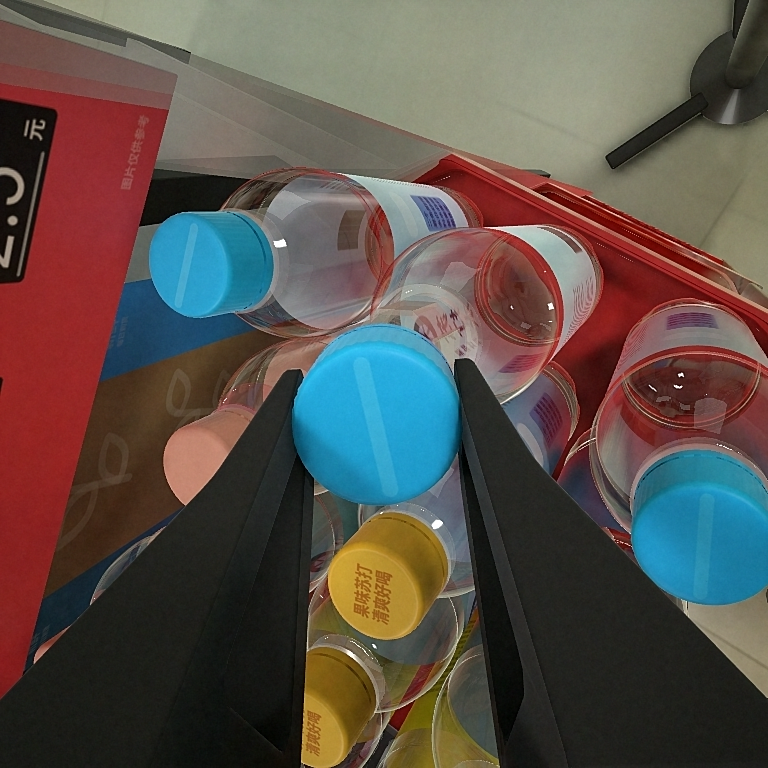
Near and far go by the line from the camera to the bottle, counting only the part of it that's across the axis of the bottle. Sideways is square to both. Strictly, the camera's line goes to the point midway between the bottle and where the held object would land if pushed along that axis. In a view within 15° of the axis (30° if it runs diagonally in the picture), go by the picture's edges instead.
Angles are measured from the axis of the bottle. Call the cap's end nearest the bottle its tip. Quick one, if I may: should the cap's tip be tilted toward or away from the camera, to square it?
Toward
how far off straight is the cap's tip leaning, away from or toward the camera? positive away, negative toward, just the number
+20°
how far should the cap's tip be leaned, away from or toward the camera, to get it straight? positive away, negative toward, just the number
-20°
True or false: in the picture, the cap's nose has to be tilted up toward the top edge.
False
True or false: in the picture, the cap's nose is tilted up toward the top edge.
True
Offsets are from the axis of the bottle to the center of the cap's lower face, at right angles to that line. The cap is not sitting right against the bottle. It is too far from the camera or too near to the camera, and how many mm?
Too near to the camera, by 8.3 mm.
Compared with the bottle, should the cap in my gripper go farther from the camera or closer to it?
It should go farther from the camera.
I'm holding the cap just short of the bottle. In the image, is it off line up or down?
down
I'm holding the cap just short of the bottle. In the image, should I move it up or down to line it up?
up
